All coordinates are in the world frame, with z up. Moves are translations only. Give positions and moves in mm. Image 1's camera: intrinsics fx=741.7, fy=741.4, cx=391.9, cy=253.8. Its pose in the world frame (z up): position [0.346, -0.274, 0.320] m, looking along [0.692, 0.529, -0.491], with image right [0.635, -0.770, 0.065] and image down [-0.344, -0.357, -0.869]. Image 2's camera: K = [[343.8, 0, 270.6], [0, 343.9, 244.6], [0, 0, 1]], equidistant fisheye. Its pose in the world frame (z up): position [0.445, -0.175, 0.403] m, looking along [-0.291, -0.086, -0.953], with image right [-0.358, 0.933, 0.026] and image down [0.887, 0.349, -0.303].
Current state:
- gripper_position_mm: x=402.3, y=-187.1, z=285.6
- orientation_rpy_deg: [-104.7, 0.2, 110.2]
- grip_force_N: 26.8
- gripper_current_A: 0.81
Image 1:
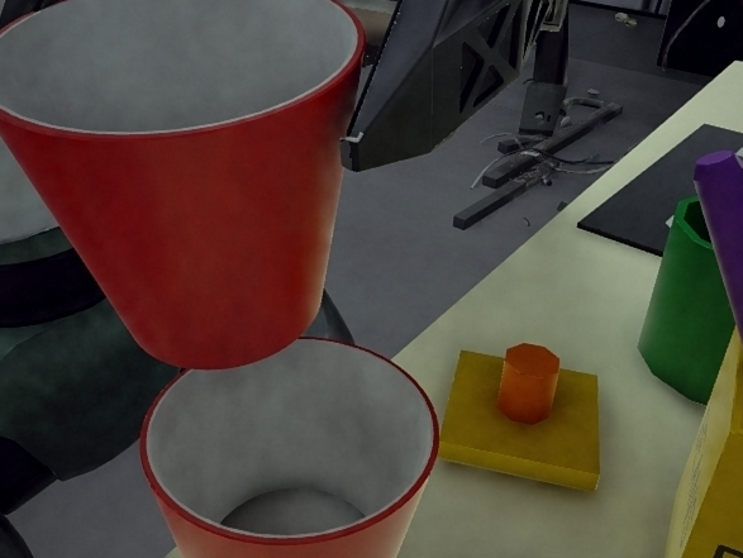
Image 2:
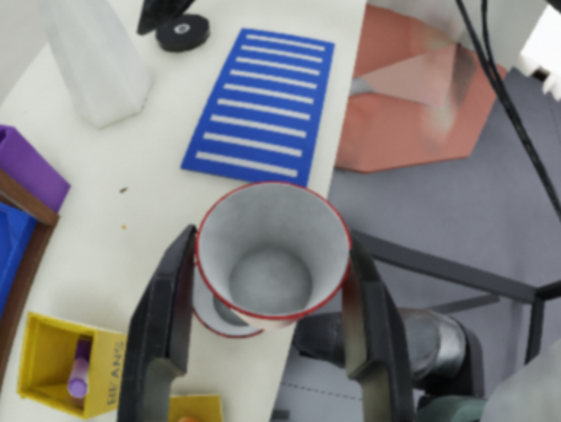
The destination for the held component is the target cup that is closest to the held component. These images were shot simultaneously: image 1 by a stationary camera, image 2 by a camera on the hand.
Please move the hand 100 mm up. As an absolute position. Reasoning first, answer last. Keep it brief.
Now at x=402.3, y=-187.1, z=285.6
Move by x=0.0, y=0.0, z=100.0
x: 402.3 + 0.0 = 402.3
y: -187.1 + 0.0 = -187.1
z: 285.6 + 100.0 = 385.6
Final answer: x=402.3, y=-187.1, z=385.6
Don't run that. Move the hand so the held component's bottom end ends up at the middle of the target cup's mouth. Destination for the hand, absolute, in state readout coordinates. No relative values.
x=402.1, y=-205.0, z=267.1
